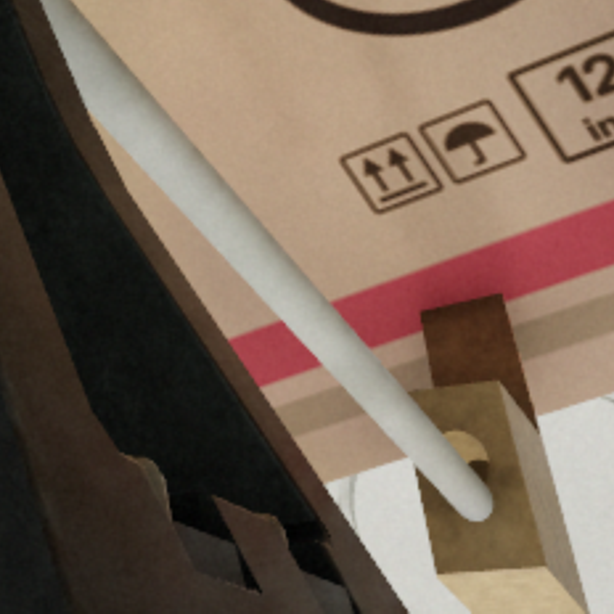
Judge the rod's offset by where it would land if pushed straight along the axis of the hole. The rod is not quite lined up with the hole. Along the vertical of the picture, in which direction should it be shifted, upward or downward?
Upward
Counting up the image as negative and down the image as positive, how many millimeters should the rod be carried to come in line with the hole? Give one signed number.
-6.9 mm
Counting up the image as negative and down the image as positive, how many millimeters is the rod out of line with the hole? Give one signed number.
+6.9 mm
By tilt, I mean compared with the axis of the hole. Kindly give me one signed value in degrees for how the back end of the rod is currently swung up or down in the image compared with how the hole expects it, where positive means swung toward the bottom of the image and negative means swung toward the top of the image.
+3°
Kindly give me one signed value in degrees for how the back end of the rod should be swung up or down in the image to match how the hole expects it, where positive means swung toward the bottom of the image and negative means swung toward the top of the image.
-3°
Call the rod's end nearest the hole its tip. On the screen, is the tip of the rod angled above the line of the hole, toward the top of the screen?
Yes
